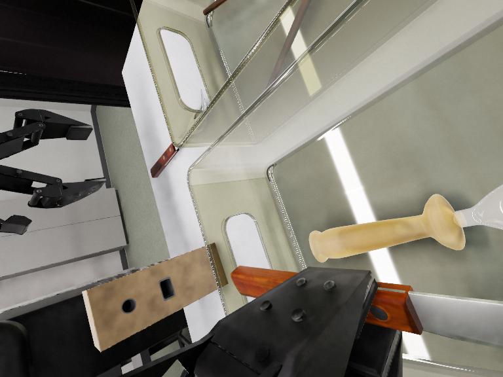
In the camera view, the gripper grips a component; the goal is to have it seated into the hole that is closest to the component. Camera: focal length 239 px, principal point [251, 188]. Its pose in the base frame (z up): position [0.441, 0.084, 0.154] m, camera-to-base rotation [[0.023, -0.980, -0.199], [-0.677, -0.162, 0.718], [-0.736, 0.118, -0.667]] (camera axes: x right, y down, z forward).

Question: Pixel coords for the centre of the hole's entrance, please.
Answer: [167, 288]
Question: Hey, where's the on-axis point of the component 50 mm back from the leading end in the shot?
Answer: [299, 290]
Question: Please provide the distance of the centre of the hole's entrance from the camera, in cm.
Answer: 27.0 cm
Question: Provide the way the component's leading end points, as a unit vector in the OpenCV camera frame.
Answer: [-0.59, 0.21, 0.78]
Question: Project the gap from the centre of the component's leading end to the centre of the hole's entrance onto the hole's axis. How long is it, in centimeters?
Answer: Can't tell exactly from this far: roughly 11.70 to 14.50 cm. A closer look would settle it.
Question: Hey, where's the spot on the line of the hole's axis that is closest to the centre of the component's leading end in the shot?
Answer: [236, 279]
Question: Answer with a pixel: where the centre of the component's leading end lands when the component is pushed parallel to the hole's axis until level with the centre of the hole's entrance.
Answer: [169, 288]
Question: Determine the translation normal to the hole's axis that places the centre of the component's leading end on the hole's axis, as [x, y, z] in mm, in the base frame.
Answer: [0.6, 0.3, 2.0]
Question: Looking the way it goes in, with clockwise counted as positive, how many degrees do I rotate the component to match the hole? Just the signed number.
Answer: +16
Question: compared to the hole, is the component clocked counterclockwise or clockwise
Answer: counterclockwise
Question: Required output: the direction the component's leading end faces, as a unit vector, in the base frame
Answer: [-0.37, 0.93, -0.07]
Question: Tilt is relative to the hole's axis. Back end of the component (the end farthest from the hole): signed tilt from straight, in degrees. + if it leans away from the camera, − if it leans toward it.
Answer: -2°
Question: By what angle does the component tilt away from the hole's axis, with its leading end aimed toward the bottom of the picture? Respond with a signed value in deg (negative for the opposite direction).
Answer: -9
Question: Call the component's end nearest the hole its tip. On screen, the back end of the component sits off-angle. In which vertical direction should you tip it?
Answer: Up
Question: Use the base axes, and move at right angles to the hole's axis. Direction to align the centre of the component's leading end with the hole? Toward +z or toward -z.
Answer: +z
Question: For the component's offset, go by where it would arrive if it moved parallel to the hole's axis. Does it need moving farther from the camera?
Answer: No.
